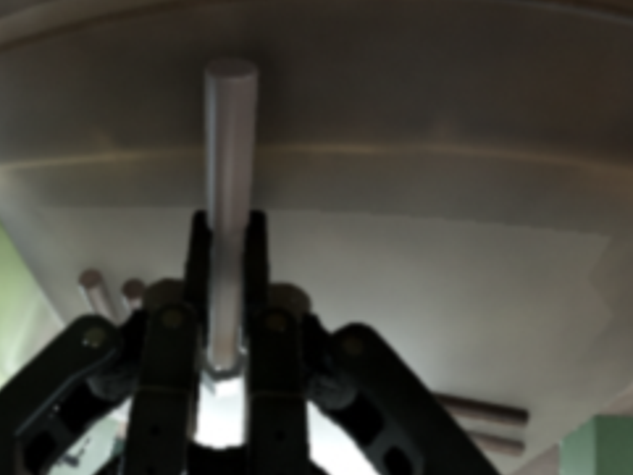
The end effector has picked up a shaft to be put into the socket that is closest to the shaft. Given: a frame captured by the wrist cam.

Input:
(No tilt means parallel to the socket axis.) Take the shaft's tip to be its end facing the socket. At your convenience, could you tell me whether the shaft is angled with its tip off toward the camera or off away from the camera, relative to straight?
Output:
Toward
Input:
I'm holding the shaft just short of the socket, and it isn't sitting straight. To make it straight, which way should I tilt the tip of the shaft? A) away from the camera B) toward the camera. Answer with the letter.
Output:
A
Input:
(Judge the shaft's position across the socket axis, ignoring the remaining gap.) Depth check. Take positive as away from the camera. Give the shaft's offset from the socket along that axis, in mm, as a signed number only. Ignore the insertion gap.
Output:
-4
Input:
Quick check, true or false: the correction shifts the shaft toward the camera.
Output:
False
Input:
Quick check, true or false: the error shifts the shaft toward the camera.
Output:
True
